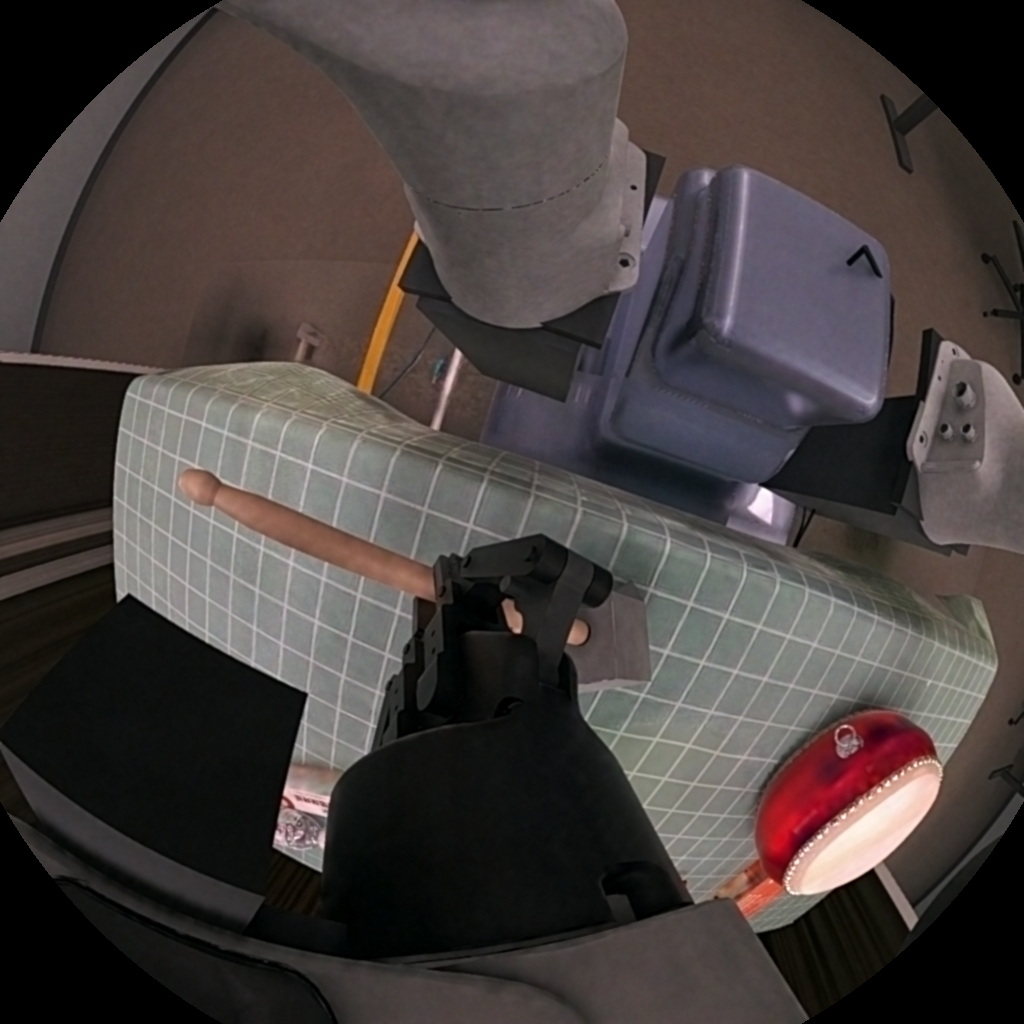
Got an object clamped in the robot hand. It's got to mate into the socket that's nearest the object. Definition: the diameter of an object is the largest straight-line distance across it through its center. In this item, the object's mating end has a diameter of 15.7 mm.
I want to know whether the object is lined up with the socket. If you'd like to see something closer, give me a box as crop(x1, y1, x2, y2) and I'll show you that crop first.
crop(540, 570, 640, 670)
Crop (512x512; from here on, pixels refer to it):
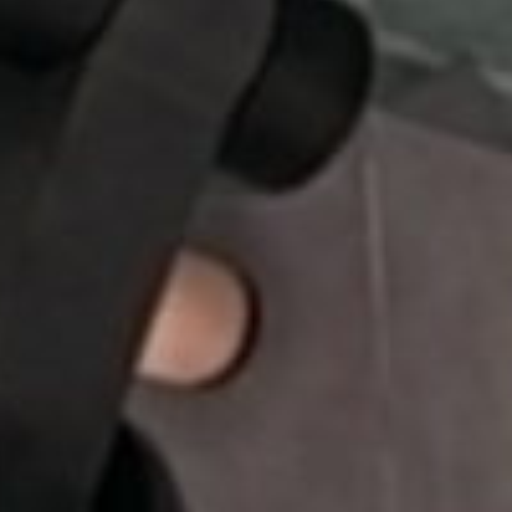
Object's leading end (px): x=210, y=325
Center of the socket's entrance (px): x=211, y=324
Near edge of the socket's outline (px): x=258, y=334
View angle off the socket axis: 45 deg
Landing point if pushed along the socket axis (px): x=221, y=328
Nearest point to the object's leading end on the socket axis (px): x=200, y=321
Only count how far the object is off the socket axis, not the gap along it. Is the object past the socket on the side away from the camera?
No
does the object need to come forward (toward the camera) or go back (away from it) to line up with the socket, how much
back, 1.8 mm
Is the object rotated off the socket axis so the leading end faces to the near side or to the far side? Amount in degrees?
2 deg to the far side
